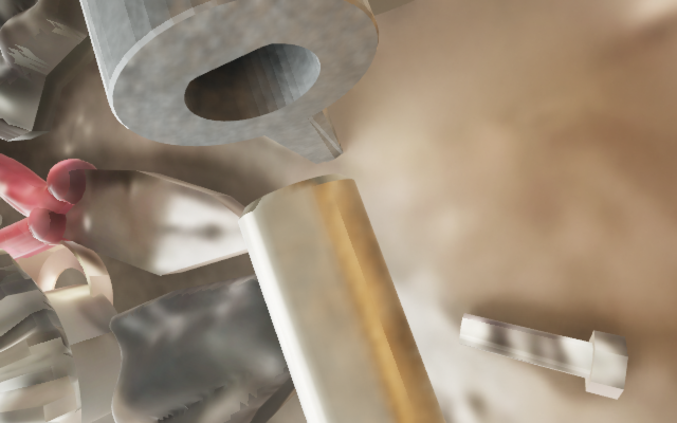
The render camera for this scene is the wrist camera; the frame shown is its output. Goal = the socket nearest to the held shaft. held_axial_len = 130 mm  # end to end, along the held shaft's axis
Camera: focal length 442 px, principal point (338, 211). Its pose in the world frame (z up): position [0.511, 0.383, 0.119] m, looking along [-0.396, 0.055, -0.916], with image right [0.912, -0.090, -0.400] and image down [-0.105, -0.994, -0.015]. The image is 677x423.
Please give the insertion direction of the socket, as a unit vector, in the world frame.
[-0.27, 0.96, 0.00]
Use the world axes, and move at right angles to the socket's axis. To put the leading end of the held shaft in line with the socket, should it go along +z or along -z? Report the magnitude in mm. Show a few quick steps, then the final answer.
Move right ≈ -0.4 mm, along [0.86, 0.24, -0.45]
Move to the far side ≈ -2.3 mm, along [-0.43, -0.12, -0.89]
z: -0.4 × -0.45 + -2.3 × -0.89 = 2.2 mm
=> 2.2 mm +z
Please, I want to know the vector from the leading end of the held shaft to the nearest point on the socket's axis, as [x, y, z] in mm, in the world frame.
[0.7, 0.2, 2.2]
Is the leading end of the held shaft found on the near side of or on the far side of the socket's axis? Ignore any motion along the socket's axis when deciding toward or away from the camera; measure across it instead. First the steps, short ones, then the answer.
Leading end at (294, 193), socket at (255, 87)
Gap along the axis ≈ 18.7 mm
Pushed straight in, it lands at (259, 92)
Its miss has a component of 6.6 px to the far side
Scale that way ≈ 2.84 px/mm
Offset = 6.6 / 2.84 = 2.3 mm
=> Far side
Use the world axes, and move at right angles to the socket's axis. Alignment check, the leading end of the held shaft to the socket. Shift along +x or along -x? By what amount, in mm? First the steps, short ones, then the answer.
Move right ≈ -0.4 mm, along [0.86, 0.24, -0.45]
Move to the far side ≈ -2.3 mm, along [-0.43, -0.12, -0.89]
x: -0.4 × 0.86 + -2.3 × -0.43 = 0.6 mm
=> 0.6 mm +x
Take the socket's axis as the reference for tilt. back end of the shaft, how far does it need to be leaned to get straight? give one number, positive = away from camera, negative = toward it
-4°
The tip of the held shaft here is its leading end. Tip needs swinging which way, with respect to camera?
Away from the camera.
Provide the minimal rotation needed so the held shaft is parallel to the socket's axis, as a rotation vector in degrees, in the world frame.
[-3, -1, 1]
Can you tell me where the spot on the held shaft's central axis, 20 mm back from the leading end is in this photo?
(336, 310)
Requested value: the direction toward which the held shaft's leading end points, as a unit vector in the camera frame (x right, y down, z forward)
[-0.35, -0.93, 0.10]
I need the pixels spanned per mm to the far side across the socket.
2.9
